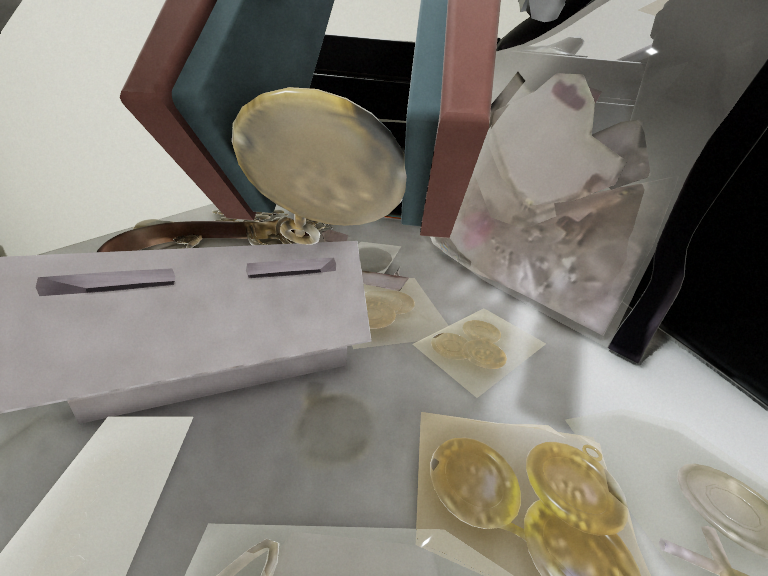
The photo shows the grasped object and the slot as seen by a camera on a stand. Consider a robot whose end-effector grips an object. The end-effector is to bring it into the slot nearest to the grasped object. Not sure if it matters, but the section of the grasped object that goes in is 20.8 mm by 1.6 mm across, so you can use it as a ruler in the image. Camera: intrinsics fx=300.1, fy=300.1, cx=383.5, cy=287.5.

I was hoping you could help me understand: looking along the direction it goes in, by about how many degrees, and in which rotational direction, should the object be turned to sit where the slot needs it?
20° counterclockwise
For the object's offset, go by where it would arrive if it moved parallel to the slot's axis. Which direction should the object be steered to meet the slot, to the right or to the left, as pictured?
It should be steered to the right.
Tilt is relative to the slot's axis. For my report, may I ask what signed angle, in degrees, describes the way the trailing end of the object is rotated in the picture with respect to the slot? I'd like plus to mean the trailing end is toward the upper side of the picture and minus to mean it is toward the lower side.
+9°
